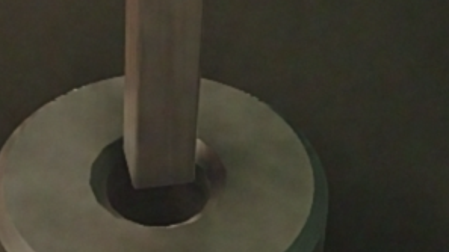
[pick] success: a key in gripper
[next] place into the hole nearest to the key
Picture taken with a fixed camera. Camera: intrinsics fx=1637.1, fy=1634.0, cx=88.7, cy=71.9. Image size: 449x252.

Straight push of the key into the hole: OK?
Yes. It's lined up and straight, so guide it straight in.

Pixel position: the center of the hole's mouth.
[158, 177]

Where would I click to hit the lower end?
[158, 166]

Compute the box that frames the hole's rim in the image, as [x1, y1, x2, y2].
[94, 133, 221, 224]

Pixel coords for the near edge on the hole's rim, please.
[157, 224]

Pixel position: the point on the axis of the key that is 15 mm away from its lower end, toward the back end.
[161, 81]

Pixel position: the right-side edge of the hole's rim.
[222, 178]

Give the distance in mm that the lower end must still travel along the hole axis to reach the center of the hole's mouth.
1.2 mm

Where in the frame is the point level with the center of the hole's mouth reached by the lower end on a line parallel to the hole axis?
[158, 173]

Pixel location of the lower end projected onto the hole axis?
[158, 170]
